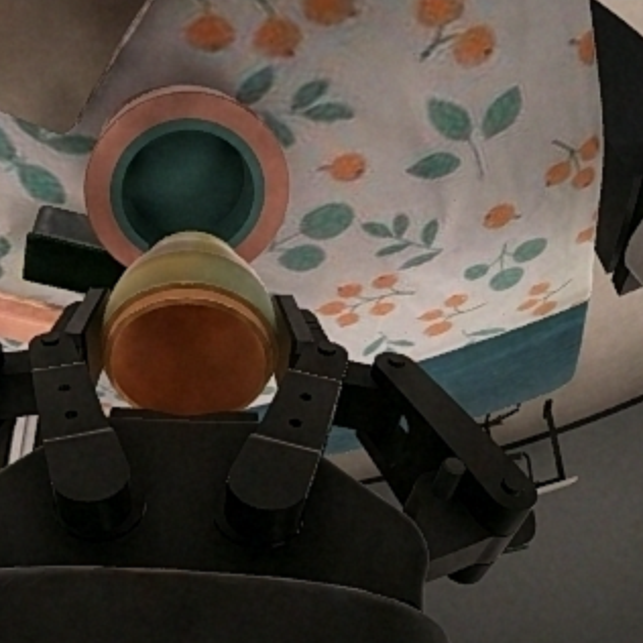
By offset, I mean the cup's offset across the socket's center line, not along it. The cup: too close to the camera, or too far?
Too far
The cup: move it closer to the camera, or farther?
Closer
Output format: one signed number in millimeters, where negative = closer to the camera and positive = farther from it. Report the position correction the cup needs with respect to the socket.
-24.5
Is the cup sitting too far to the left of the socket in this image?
Yes
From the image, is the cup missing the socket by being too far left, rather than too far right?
Yes
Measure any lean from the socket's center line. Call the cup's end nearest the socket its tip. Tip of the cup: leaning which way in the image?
Right
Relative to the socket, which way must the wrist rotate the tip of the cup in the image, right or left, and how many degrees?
Left, 5 degrees
